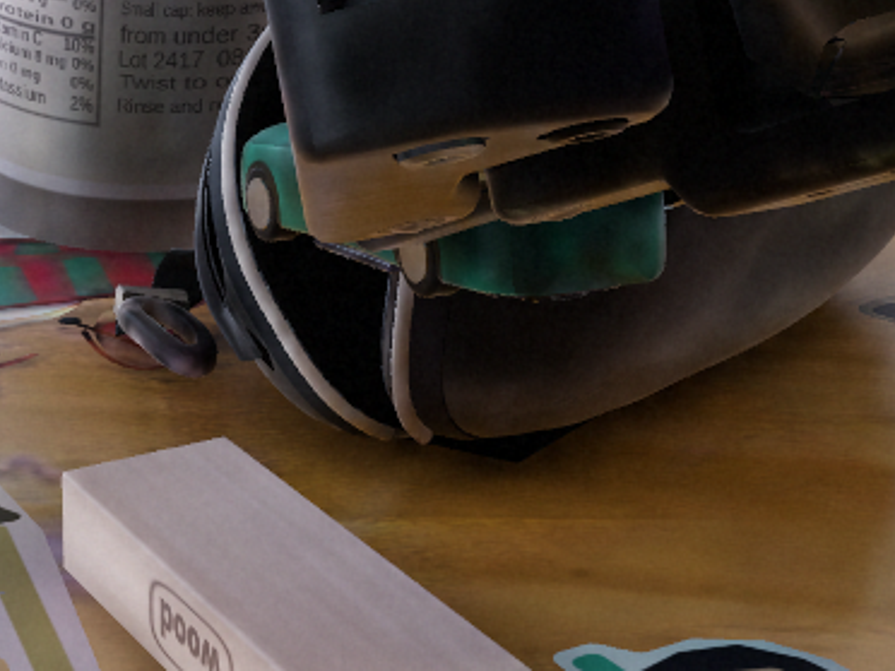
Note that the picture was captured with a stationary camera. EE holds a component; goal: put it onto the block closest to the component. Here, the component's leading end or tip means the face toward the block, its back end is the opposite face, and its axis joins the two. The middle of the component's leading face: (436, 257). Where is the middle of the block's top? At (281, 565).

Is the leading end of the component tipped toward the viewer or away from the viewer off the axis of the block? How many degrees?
7 deg toward
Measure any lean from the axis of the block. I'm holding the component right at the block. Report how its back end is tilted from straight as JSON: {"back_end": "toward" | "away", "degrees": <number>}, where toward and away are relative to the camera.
{"back_end": "away", "degrees": 7}
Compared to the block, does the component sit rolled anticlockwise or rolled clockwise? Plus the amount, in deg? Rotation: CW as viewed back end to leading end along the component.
5 deg clockwise
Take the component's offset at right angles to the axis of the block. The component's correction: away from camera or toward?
Toward the camera.
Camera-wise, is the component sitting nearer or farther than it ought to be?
farther
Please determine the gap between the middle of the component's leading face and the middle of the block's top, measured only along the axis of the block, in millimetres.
35
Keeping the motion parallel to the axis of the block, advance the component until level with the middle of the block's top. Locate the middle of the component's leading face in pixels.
(427, 523)
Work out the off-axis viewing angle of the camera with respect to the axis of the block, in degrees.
63
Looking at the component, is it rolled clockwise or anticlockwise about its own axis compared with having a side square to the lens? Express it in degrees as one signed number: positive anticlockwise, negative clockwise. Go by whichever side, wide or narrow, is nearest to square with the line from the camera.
28
